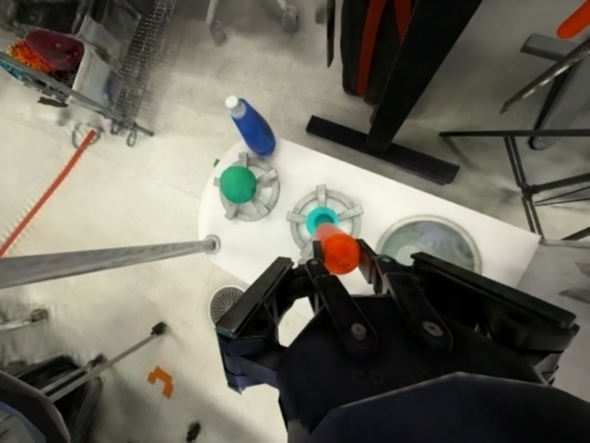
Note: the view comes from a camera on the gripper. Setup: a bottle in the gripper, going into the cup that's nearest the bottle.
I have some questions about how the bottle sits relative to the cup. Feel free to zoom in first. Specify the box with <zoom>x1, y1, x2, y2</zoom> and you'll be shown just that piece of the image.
<zoom>270, 170, 390, 290</zoom>
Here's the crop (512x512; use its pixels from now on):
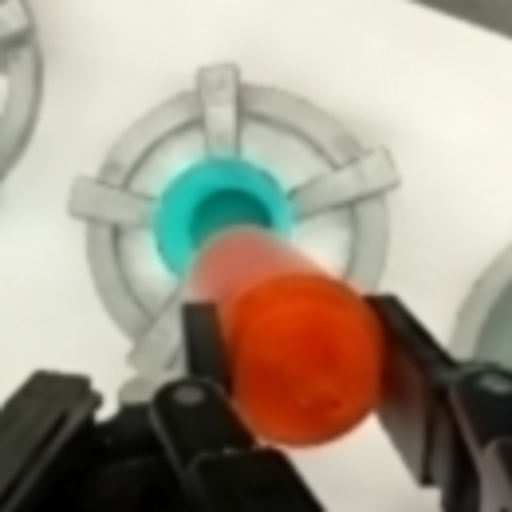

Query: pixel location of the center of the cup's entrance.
(222, 226)

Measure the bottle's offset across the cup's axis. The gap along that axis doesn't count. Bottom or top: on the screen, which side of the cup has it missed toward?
bottom

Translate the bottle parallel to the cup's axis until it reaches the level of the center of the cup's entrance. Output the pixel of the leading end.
(247, 277)

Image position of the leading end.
(244, 281)

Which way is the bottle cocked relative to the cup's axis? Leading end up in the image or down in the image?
up

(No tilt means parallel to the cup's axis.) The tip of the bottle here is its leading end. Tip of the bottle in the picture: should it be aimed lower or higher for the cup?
lower

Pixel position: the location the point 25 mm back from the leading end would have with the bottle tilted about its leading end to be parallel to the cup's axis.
(242, 285)

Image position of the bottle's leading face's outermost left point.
(187, 282)

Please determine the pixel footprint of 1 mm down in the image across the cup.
2.9

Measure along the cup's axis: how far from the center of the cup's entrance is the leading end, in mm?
Can't tell exactly when looking along the axis: probably 30 to 58 mm. A side view would help.

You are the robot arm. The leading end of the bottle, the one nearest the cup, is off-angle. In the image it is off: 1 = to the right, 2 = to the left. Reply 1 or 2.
2

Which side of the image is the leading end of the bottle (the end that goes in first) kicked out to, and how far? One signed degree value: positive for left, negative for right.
7°
